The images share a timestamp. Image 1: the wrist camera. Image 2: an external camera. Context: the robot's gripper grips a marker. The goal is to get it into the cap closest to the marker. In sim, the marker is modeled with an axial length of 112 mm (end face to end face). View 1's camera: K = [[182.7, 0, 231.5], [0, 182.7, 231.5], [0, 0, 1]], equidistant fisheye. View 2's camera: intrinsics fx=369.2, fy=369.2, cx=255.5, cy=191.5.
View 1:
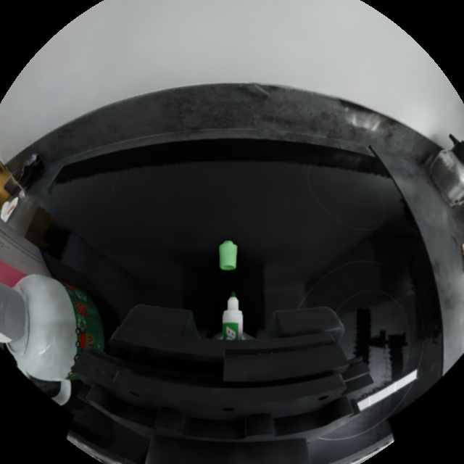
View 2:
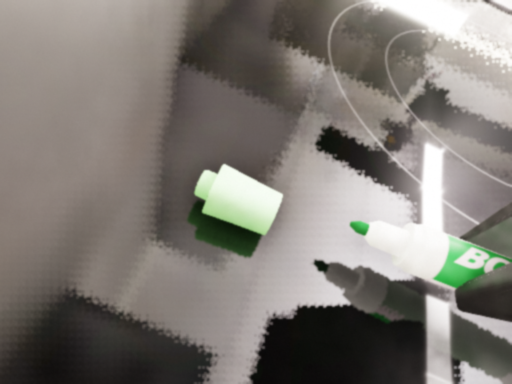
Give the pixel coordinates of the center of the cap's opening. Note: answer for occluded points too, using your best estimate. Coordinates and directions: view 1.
[227, 267]

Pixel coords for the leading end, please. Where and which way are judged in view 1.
[233, 291]

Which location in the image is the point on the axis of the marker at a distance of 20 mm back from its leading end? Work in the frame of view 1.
[232, 312]

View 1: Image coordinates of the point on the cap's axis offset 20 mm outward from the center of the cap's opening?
[227, 287]

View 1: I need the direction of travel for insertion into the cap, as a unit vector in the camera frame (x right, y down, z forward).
[0.01, -0.87, 0.49]

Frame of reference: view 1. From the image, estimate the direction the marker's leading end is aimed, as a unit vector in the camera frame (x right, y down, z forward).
[0.02, -0.82, 0.57]

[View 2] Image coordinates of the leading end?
[350, 223]

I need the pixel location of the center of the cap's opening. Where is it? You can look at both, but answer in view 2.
[273, 214]

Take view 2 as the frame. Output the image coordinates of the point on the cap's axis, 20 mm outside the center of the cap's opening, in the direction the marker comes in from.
[325, 237]

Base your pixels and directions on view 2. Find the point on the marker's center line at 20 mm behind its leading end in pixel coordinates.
[405, 244]

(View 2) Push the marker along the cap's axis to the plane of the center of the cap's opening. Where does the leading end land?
[283, 193]

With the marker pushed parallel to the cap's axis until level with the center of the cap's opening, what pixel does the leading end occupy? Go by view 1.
[233, 265]

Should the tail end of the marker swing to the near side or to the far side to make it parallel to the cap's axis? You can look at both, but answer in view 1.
Far side

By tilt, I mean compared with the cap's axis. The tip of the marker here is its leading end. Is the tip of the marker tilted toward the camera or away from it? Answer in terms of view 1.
away

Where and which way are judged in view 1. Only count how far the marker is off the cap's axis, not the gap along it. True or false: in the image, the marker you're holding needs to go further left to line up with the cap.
True

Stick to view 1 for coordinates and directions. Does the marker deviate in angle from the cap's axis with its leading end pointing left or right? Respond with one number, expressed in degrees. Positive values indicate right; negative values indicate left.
1

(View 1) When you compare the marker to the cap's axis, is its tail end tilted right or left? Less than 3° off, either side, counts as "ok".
ok

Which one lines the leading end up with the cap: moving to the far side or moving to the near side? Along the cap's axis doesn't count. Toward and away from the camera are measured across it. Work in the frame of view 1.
Far side

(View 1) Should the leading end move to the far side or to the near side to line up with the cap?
Far side

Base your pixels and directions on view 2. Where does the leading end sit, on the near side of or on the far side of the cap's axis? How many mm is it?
2 mm to the near side
